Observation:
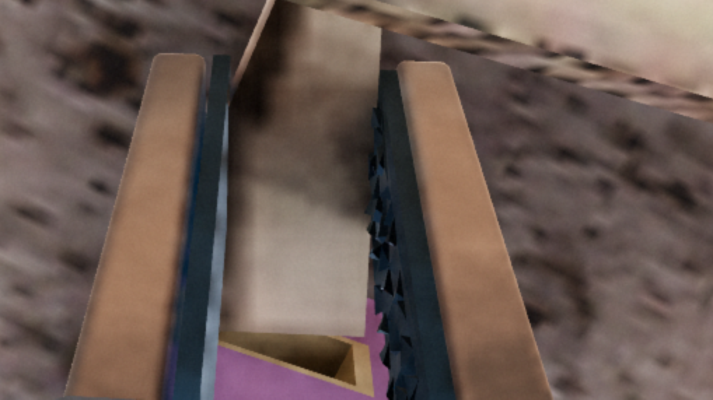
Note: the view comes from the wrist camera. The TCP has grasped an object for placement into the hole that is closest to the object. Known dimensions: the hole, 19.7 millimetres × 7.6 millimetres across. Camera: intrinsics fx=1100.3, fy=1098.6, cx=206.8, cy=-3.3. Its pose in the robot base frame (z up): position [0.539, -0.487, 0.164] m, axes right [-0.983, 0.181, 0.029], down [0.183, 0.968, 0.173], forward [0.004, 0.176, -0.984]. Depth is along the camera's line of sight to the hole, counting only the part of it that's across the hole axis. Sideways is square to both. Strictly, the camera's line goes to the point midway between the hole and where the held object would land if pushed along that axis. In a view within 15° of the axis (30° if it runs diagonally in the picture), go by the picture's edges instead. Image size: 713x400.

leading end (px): (291,319)
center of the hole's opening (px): (282,340)
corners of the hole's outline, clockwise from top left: (212,297), (352,344), (356,386), (208,336)
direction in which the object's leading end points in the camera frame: [0.00, 0.93, 0.37]
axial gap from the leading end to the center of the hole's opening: 3.5 mm
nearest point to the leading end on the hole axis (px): (293,320)

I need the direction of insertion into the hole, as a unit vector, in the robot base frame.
[0.50, 0.83, -0.24]

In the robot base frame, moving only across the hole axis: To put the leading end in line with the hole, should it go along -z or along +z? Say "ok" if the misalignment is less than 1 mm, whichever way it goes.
ok

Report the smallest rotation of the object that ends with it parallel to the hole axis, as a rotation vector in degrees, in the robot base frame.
[-4, -3, -20]

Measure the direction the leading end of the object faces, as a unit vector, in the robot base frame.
[0.18, 0.96, -0.20]

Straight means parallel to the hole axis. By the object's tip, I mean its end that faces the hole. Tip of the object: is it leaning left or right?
Right.

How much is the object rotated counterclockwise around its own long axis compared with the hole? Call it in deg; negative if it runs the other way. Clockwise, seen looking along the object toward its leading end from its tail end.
0.0
